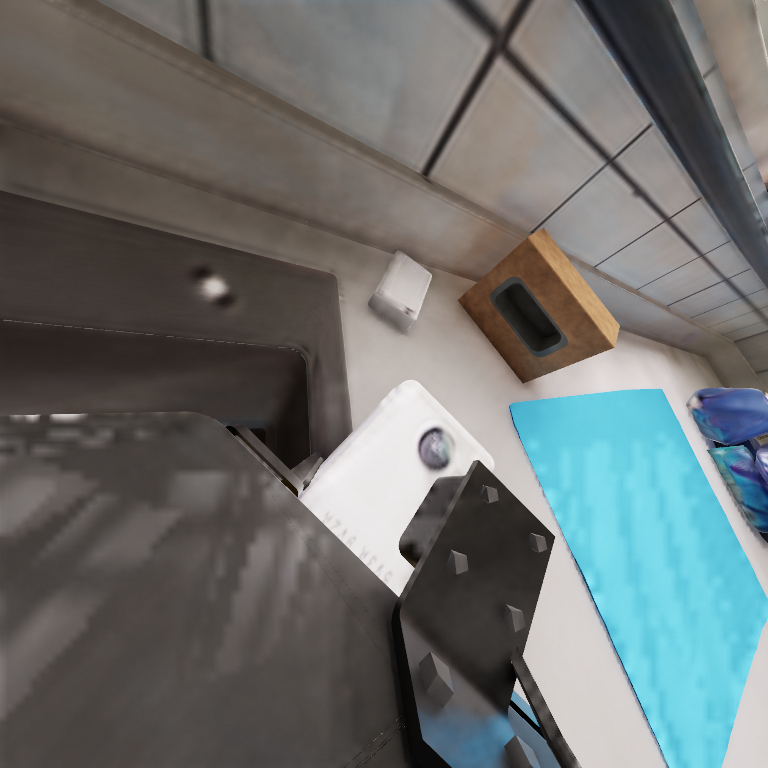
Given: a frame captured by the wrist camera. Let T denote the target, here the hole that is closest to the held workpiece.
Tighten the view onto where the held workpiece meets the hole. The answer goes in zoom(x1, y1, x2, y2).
zoom(260, 180, 700, 620)
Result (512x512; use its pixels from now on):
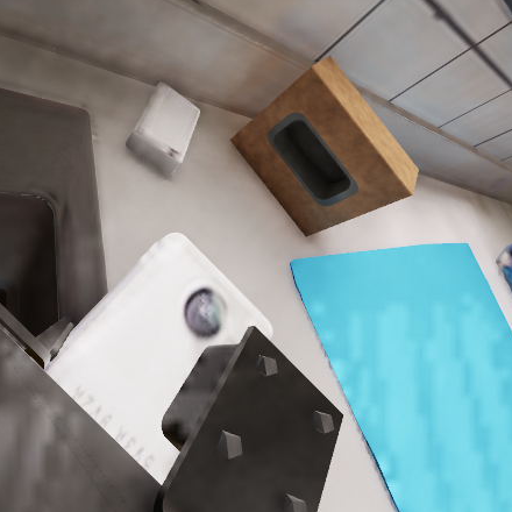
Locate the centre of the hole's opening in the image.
(310, 161)
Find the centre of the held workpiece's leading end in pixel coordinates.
(217, 279)
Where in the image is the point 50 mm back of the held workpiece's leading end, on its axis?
(153, 360)
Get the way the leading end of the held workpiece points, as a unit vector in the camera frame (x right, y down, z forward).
[0.66, -0.67, 0.35]
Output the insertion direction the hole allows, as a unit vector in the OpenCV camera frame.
[0.63, -0.51, 0.58]
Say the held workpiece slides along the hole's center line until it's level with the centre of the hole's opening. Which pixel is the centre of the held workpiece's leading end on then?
(313, 163)
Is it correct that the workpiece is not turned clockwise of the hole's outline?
Yes
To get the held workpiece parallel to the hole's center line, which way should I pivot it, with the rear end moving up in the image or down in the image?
up
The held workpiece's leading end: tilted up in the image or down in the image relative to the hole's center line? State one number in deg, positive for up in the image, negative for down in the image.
16.0
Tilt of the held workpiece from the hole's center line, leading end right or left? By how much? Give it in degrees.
right, 3.7°
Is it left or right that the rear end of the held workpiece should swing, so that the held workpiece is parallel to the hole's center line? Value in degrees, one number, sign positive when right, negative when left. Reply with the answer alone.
3.7
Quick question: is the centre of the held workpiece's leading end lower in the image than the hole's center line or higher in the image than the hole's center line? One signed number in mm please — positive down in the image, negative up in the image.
0.7
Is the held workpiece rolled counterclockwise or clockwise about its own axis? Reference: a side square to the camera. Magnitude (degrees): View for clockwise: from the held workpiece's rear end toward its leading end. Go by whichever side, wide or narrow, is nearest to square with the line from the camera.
clockwise, 19.0°
